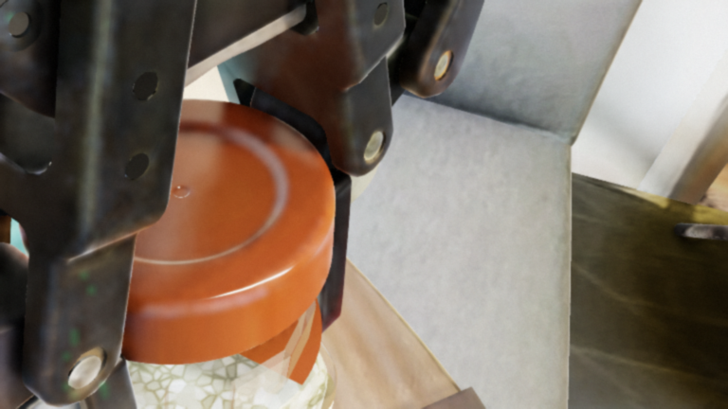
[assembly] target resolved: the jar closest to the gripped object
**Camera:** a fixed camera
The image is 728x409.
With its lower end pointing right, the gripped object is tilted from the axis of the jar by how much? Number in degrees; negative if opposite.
+5.5
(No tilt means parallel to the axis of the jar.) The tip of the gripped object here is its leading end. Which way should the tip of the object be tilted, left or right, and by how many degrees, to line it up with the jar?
Left, 5.5 degrees
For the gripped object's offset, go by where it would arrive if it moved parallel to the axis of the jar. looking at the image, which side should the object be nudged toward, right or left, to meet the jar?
right
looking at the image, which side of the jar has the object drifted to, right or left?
left
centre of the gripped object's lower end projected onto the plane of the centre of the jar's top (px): (185, 278)
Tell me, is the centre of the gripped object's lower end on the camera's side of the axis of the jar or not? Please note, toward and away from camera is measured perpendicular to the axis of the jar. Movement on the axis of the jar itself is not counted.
no
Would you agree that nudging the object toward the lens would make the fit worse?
No
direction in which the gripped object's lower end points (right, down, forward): [-0.07, 0.73, 0.68]
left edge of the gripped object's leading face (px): (32, 251)
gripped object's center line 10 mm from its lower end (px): (181, 197)
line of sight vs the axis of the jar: 36.1 degrees
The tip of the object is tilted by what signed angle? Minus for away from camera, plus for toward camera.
+5.7°
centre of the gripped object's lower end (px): (186, 246)
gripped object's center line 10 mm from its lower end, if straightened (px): (187, 202)
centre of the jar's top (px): (194, 284)
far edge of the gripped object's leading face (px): (192, 152)
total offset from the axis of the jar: 2 mm
